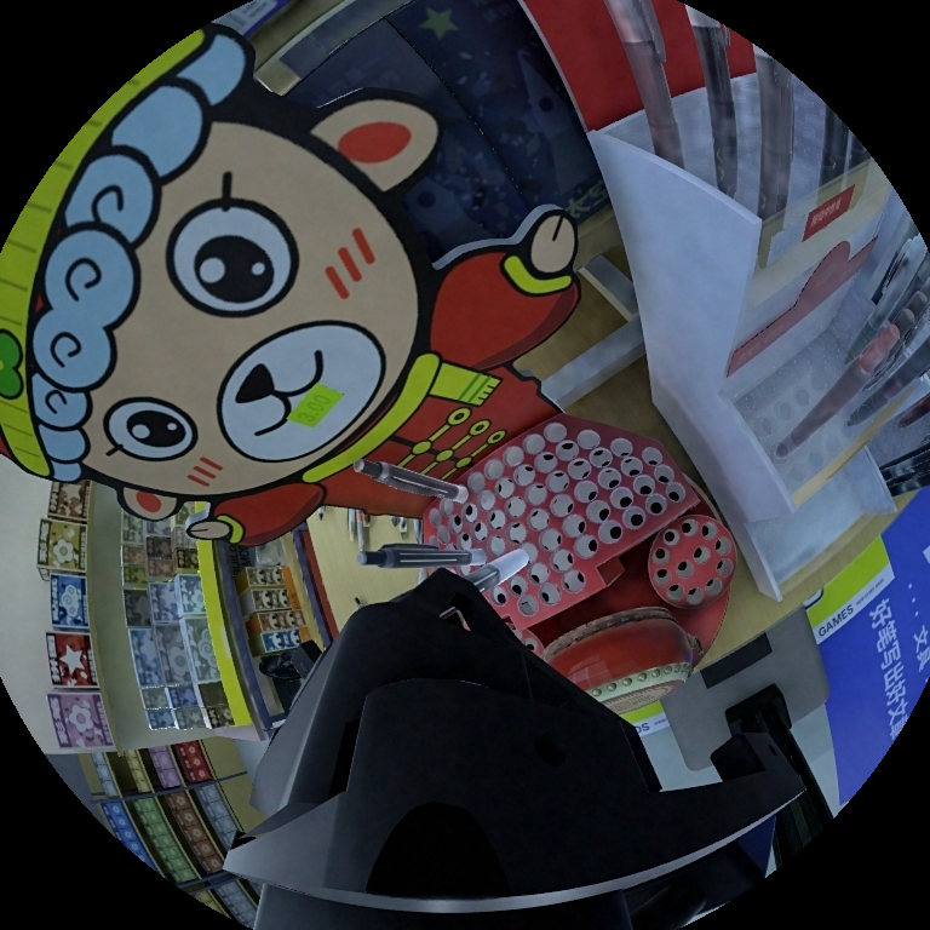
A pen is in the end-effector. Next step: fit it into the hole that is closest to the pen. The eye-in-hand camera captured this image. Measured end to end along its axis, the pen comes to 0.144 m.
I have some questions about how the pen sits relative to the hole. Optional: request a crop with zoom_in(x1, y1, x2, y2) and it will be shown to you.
zoom_in(460, 480, 590, 610)
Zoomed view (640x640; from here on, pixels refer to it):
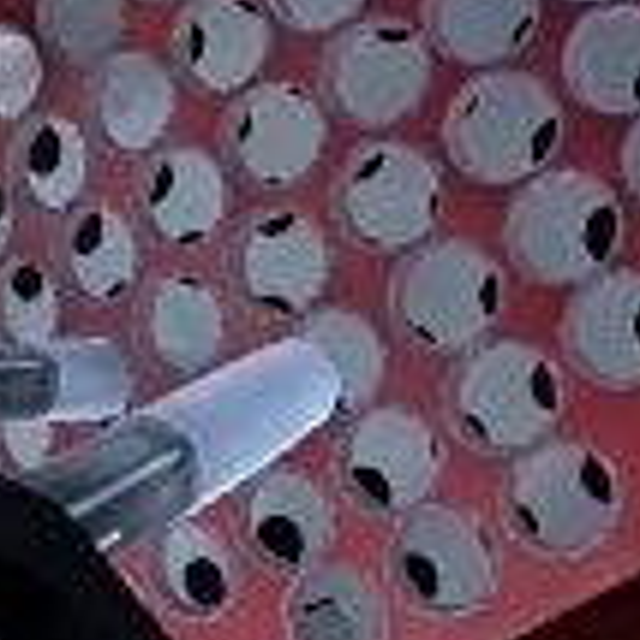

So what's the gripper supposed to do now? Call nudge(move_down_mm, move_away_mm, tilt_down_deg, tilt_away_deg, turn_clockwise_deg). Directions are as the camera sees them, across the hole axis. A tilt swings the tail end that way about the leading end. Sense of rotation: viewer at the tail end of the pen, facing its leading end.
nudge(-0.3, 3.1, -7, 3, 0)
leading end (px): (329, 363)
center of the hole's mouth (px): (332, 360)
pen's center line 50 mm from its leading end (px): (177, 454)
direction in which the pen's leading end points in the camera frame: [0.44, 0.06, 0.89]
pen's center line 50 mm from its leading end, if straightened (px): (140, 390)
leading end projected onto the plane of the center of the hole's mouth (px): (355, 359)
